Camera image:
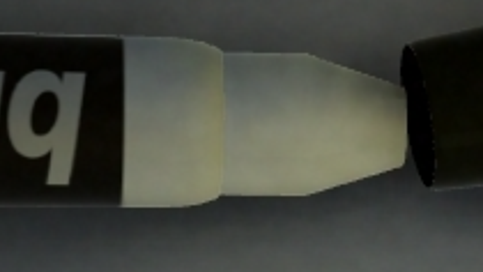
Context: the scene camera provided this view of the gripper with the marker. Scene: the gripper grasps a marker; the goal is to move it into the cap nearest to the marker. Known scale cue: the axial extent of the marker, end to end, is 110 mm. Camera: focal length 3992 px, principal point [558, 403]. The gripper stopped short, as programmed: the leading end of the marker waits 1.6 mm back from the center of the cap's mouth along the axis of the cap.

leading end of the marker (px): [403, 126]
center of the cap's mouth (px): [419, 116]
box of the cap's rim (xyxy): [402, 45, 437, 187]
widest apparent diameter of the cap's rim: 144 px
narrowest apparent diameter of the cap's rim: 26 px
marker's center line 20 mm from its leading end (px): [206, 123]
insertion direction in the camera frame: [0.96, -0.17, 0.20]
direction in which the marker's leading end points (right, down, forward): [0.99, 0.01, 0.14]
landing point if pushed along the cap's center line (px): [418, 124]
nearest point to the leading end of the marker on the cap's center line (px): [404, 118]

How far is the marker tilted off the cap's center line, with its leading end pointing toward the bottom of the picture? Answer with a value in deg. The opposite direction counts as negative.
10

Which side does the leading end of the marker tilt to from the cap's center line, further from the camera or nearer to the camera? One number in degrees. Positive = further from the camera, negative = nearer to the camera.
-5

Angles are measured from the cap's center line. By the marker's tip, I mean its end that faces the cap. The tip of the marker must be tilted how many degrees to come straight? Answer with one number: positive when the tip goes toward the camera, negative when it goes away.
-5°
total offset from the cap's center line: 2 mm
